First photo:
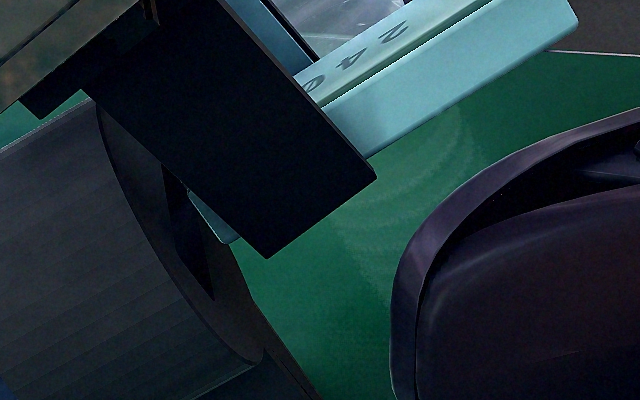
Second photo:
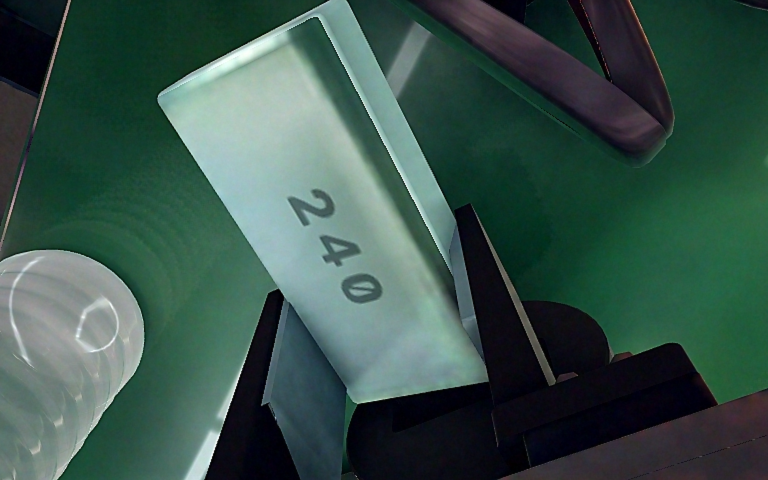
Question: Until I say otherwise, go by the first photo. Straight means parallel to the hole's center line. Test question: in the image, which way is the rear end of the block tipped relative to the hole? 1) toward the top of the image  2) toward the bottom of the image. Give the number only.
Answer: 1

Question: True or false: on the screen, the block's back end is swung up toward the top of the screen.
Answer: True

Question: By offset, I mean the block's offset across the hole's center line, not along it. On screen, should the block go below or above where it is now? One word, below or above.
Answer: below

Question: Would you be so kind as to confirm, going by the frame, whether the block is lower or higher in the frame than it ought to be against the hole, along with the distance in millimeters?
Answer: Higher, 4.4 mm

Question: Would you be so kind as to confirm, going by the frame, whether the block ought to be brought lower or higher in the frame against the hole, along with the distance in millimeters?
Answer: Lower, 4.4 mm

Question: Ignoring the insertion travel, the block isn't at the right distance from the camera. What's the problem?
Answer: It's too far from the camera.

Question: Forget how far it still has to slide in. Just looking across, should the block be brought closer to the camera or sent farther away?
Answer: closer

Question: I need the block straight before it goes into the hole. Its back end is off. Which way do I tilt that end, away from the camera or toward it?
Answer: Away from the camera.

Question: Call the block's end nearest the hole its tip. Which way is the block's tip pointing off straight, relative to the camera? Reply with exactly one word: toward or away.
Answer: away

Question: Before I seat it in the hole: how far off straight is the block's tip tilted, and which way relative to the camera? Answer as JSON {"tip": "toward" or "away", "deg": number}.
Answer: {"tip": "away", "deg": 3}
